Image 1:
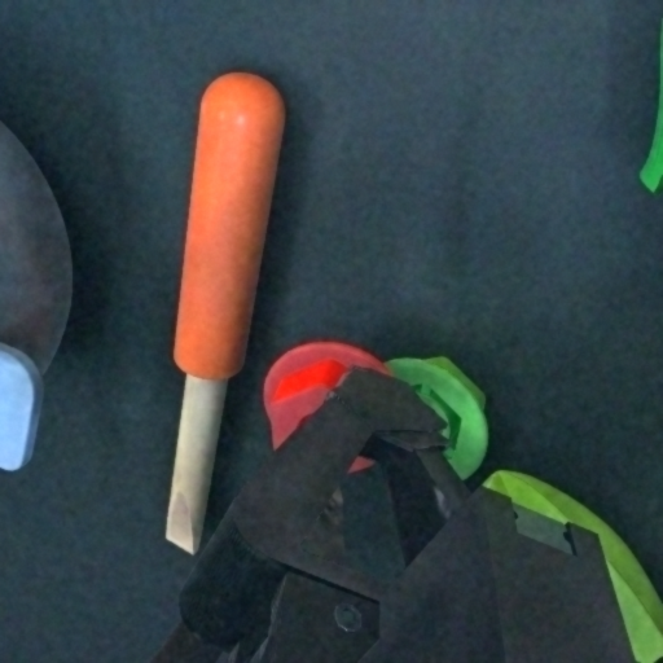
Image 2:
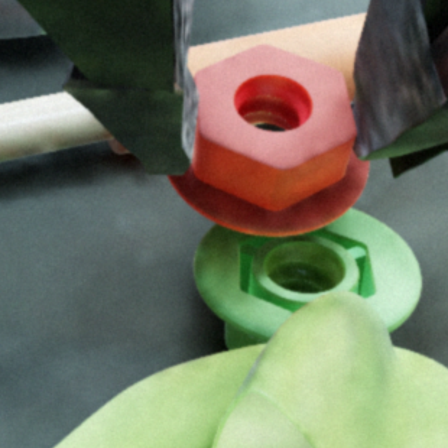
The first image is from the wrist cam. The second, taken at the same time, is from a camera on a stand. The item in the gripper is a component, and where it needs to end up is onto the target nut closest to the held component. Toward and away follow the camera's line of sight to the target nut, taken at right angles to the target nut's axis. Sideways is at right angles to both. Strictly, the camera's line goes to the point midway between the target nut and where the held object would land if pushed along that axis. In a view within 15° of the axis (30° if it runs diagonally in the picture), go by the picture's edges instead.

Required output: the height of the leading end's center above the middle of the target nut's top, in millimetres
7.9
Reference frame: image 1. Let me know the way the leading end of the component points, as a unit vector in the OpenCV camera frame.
[0.21, -0.50, 0.84]
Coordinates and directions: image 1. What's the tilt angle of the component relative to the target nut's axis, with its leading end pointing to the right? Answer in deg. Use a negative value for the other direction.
-17.0
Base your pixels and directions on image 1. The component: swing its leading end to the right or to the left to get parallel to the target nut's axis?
Right
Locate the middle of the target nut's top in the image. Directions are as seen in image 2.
(304, 260)
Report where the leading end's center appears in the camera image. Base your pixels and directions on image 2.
(262, 154)
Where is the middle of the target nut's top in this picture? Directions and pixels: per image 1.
(416, 426)
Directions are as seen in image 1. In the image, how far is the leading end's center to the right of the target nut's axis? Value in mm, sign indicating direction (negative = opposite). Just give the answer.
-18.3
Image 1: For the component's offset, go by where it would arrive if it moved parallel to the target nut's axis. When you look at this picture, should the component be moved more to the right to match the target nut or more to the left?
right
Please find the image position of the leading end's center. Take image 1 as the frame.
(334, 401)
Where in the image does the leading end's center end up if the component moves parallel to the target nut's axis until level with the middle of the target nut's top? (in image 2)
(261, 192)
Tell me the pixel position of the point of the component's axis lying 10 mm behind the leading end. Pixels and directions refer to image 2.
(270, 114)
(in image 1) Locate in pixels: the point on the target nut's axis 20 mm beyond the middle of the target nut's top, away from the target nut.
(381, 469)
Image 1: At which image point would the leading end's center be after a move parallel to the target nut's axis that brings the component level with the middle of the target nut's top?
(349, 387)
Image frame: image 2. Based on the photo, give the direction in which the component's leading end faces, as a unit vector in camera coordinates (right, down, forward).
[0.02, 0.64, 0.77]
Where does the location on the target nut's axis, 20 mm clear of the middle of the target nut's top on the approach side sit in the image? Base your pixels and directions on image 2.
(312, 152)
